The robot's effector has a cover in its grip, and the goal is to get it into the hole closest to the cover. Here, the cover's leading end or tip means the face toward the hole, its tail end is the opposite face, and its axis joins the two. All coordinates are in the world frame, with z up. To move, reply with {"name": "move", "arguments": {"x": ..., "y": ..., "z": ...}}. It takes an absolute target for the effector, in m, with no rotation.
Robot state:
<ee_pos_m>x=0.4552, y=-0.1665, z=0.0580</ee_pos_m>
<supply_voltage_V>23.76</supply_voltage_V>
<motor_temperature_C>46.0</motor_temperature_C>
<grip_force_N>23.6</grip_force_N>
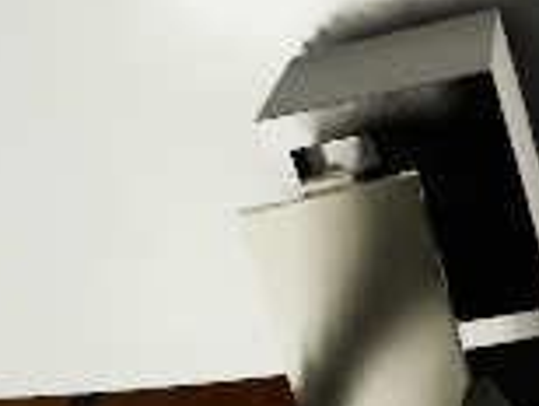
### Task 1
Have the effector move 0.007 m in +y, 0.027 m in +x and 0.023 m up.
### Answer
{"name": "move", "arguments": {"x": 0.4822, "y": -0.1595, "z": 0.0810}}
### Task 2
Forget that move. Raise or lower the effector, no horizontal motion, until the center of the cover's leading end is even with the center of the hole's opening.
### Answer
{"name": "move", "arguments": {"x": 0.4552, "y": -0.1665, "z": 0.0506}}
